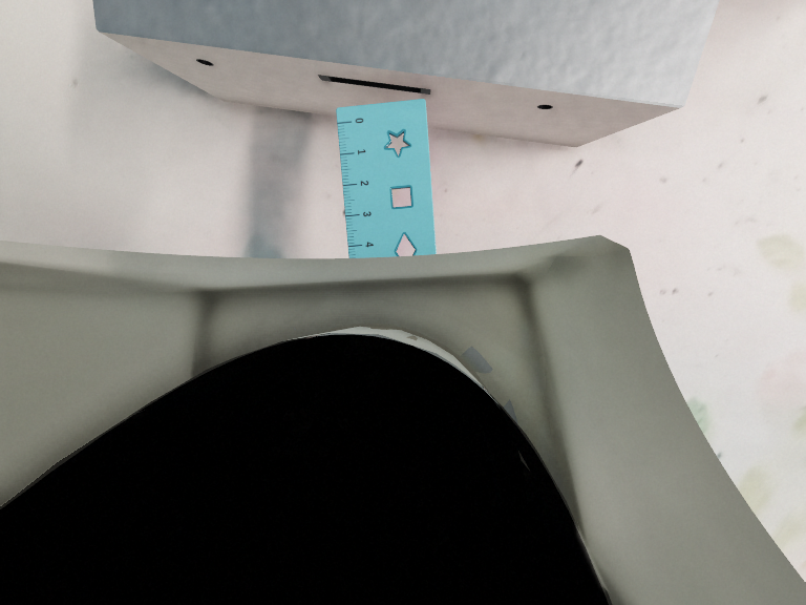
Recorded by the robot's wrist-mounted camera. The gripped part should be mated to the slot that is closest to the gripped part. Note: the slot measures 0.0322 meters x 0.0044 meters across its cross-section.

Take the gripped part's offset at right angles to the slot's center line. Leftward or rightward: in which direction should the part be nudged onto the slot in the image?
Leftward

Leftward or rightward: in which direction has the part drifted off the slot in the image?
Rightward

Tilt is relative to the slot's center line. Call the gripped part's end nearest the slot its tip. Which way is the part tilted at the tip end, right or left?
Left

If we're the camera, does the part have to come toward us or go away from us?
away from us

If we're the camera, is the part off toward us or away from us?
toward us

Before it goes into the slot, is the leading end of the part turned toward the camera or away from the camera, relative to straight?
away

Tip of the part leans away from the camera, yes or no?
Yes
